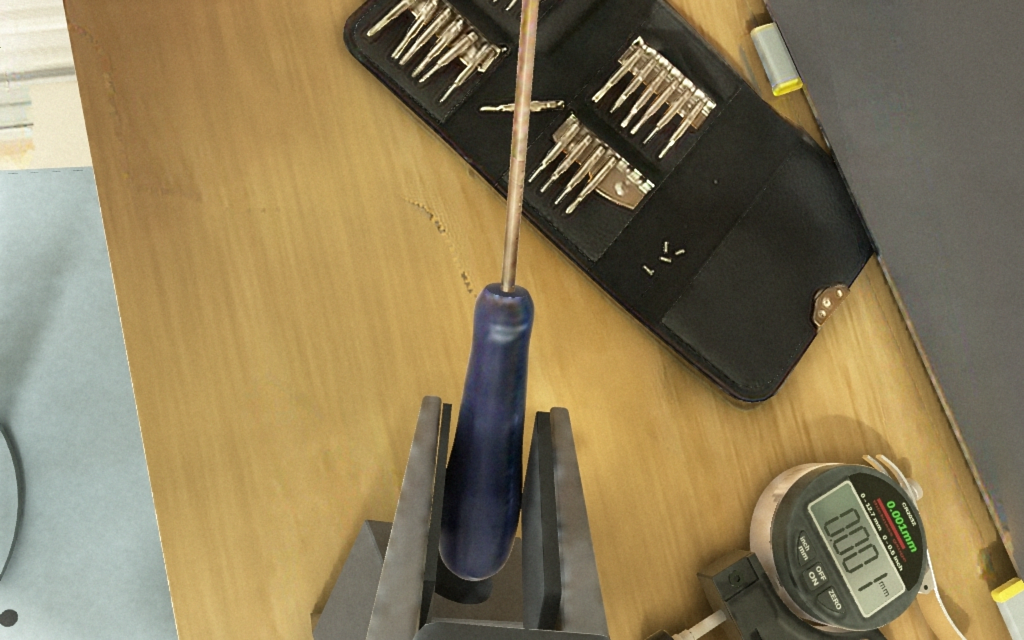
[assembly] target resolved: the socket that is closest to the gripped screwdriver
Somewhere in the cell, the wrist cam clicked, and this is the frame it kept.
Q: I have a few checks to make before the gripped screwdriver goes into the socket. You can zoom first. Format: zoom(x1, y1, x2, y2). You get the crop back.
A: zoom(340, 210, 770, 640)
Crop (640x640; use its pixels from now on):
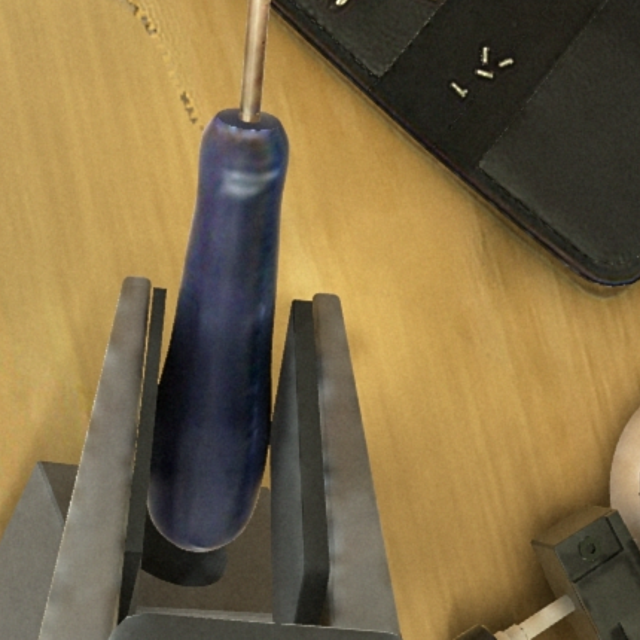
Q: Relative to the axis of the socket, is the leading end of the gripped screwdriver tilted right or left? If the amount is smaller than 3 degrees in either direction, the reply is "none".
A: right
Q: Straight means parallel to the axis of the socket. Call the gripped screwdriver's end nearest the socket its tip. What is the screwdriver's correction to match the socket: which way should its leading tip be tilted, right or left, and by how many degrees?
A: Left, 17 degrees
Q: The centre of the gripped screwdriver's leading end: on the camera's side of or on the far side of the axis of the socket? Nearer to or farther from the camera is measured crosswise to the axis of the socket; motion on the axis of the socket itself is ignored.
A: camera's side
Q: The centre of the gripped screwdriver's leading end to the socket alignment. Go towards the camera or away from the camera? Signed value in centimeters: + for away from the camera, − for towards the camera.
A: 1.3
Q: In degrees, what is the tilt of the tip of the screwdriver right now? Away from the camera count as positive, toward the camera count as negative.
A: +8°
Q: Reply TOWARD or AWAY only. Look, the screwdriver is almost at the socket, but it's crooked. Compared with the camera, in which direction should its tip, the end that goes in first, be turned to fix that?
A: TOWARD
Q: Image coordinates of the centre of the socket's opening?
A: (168, 539)
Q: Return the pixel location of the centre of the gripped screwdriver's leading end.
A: (197, 534)
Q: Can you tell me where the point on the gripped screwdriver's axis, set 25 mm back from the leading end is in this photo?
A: (211, 400)
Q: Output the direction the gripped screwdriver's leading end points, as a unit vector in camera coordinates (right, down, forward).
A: [-0.10, 0.92, 0.37]
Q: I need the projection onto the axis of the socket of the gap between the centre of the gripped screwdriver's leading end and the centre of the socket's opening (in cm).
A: 1.2
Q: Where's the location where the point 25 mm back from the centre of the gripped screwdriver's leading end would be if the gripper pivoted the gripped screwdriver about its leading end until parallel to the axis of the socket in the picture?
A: (262, 407)
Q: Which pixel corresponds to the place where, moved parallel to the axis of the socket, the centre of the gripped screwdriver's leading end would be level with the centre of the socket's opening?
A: (167, 591)
